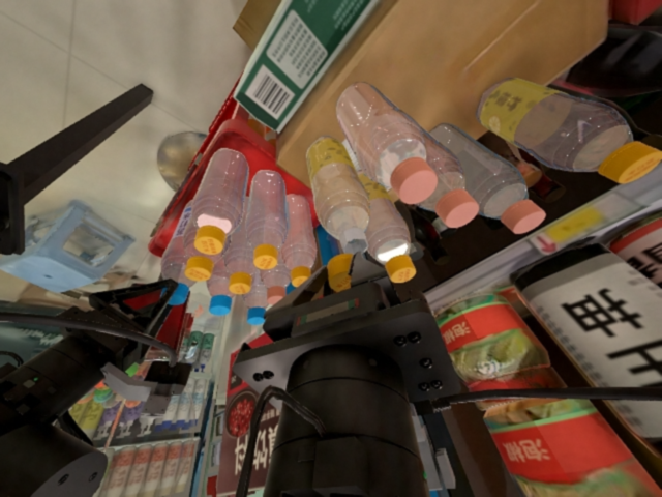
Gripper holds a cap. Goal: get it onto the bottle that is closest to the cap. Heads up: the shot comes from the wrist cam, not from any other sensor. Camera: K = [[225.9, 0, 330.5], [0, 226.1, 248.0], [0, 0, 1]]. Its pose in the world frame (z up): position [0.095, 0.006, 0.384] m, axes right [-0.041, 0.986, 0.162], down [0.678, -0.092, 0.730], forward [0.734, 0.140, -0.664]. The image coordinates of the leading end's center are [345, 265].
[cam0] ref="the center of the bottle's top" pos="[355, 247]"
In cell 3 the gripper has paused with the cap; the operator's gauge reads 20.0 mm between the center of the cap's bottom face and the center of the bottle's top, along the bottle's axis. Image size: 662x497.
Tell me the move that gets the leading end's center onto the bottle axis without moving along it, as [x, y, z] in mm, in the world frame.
[-0.3, 14.4, 0.0]

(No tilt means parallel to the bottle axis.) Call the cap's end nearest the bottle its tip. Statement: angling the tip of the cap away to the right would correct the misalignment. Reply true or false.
false

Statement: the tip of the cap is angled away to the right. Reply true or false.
true

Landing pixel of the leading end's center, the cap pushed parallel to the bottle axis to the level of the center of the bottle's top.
[340, 249]

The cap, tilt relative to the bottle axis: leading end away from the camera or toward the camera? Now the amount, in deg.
Away, 4.1 deg

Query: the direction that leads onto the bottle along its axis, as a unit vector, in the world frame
[0.00, 0.00, -1.00]

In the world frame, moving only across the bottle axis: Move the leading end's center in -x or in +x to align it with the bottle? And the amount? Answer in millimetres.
-x, 0.3 mm

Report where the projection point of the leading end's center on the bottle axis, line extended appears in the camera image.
[360, 263]

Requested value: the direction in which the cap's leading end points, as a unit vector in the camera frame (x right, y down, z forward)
[-0.06, -0.70, 0.71]

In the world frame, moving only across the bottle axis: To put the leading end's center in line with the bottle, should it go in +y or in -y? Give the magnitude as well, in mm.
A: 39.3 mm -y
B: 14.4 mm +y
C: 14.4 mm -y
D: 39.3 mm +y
B

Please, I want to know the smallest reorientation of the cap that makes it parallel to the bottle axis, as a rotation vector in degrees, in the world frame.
[-6, 3, 0]

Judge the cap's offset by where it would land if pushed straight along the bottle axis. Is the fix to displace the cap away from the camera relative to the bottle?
Yes

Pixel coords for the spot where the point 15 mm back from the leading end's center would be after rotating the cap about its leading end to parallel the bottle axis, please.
[348, 279]
